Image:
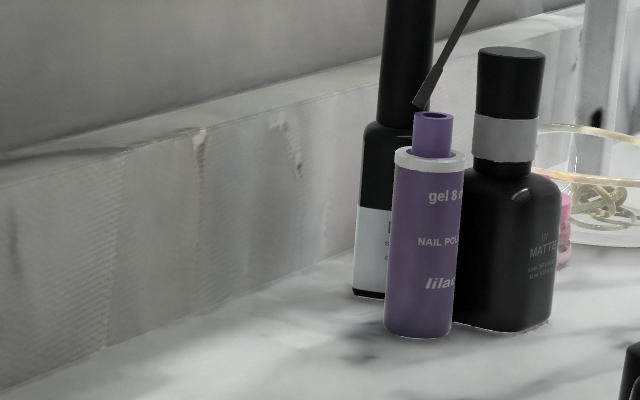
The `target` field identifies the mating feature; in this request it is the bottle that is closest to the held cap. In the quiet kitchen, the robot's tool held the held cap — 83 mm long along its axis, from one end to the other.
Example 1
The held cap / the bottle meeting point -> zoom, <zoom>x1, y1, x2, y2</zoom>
<zoom>330, 0, 500, 170</zoom>
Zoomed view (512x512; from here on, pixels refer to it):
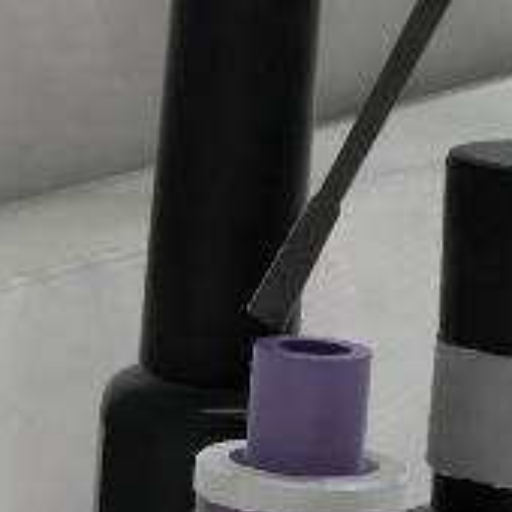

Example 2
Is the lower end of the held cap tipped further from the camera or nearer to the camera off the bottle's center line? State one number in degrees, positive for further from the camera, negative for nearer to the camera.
1.0

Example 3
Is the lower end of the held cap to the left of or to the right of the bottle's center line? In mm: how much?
Left, 4.7 mm

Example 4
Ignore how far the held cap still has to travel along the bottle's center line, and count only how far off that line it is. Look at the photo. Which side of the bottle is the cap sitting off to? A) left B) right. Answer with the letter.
A

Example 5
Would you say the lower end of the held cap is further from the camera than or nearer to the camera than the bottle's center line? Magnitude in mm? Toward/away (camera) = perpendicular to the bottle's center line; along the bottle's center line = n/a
Nearer, 0.9 mm

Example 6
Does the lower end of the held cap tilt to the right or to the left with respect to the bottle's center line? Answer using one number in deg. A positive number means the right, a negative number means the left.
-23.0

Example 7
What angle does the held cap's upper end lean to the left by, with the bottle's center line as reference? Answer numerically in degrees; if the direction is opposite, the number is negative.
-23.0
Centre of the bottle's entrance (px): [313, 347]
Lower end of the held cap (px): [265, 319]
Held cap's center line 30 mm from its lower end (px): [415, 36]
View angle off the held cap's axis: 79.2 degrees
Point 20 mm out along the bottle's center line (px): [330, 136]
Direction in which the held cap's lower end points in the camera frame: [-0.45, 0.86, 0.24]
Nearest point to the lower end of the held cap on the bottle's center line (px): [315, 321]
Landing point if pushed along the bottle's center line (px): [263, 345]
